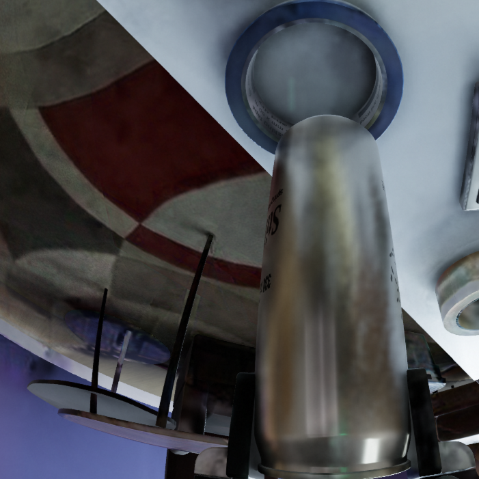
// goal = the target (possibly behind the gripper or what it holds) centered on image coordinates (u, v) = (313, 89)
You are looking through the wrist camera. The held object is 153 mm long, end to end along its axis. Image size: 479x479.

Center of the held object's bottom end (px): x=327, y=148
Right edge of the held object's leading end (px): x=371, y=149
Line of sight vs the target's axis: 21°
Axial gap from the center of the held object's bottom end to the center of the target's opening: 9 mm
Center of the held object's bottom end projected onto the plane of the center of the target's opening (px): x=326, y=140
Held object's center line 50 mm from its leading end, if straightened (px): x=328, y=209
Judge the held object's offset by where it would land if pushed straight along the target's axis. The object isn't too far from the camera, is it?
Yes, it is.
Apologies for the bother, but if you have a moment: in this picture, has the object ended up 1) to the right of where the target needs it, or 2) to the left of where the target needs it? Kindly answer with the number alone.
1
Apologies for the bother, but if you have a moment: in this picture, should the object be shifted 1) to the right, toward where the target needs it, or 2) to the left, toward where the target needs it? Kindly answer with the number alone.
2
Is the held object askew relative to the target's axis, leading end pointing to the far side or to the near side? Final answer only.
Near side
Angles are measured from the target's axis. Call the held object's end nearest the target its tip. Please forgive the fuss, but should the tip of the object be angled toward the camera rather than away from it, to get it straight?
No
